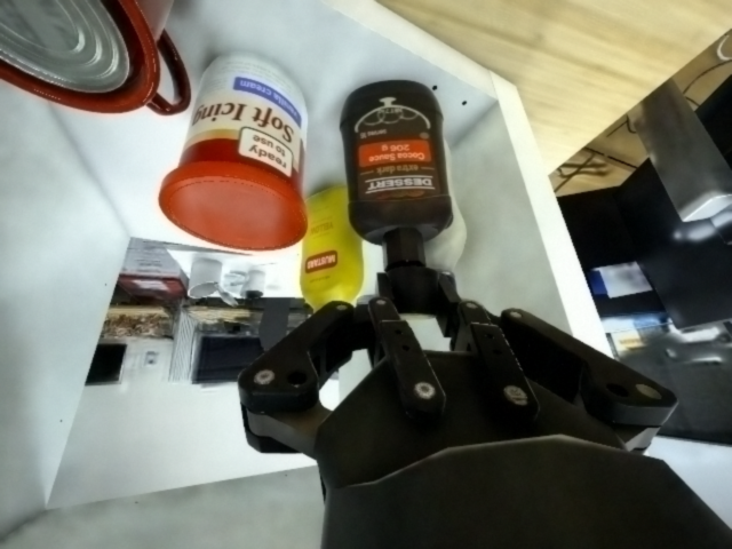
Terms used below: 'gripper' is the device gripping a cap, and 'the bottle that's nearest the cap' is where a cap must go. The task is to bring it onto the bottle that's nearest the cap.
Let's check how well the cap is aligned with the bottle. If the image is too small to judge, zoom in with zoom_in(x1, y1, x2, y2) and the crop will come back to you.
zoom_in(350, 230, 470, 350)
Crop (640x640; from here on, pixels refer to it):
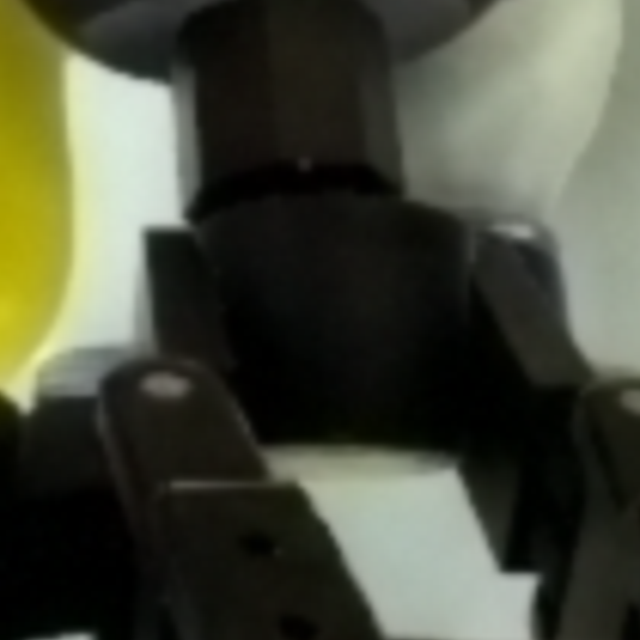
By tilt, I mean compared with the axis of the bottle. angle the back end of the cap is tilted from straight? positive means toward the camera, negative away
-3.7°
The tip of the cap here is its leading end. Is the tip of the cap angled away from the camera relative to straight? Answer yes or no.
no
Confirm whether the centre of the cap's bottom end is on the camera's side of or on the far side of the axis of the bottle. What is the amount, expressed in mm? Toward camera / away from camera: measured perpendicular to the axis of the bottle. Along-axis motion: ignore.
0.8 mm to the camera's side
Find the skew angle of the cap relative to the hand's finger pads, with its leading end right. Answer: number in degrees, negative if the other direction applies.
-0.1
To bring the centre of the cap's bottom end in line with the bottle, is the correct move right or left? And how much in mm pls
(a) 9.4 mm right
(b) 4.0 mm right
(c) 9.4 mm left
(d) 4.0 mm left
d
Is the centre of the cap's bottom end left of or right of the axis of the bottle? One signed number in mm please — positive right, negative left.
4.0
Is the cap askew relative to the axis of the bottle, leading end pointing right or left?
Right
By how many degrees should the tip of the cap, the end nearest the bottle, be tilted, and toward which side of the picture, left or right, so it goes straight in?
4.9° to the left
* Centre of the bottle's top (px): (292, 205)
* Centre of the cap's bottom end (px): (330, 237)
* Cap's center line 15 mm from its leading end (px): (331, 364)
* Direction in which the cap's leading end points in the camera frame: [0.04, -0.96, 0.29]
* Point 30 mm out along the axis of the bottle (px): (316, 456)
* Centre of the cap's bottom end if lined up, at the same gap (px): (295, 242)
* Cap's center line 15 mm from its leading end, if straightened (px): (343, 361)
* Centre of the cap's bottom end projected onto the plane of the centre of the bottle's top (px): (326, 199)
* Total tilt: 6.2°
